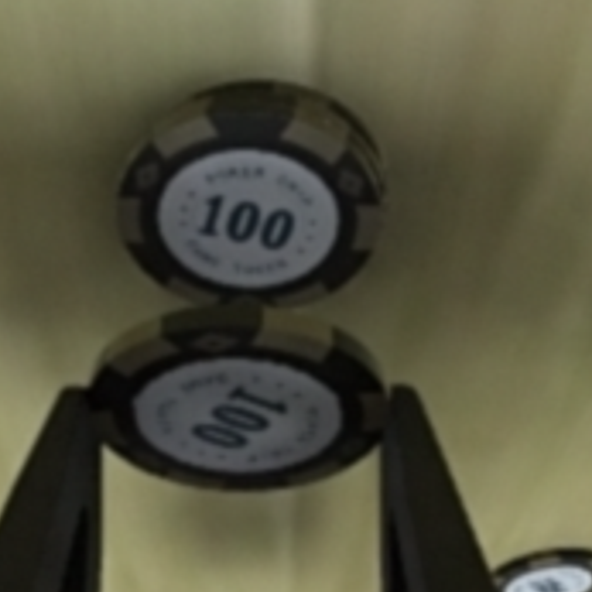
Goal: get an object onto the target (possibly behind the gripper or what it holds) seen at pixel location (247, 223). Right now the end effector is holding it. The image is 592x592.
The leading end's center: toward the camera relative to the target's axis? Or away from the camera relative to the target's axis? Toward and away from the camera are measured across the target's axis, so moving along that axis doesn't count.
away
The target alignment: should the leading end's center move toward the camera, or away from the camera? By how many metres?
toward, 0.0062 m
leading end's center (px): (238, 400)
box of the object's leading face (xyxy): [88, 303, 389, 473]
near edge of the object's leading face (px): (245, 303)
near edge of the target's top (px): (254, 111)
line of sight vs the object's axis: 56 degrees
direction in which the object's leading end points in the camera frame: [0.02, -0.79, 0.62]
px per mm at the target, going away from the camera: 5.0
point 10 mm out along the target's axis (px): (244, 269)
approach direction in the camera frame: [0.04, -0.75, 0.66]
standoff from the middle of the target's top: 0.0286 m
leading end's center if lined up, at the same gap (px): (238, 371)
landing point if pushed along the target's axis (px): (247, 254)
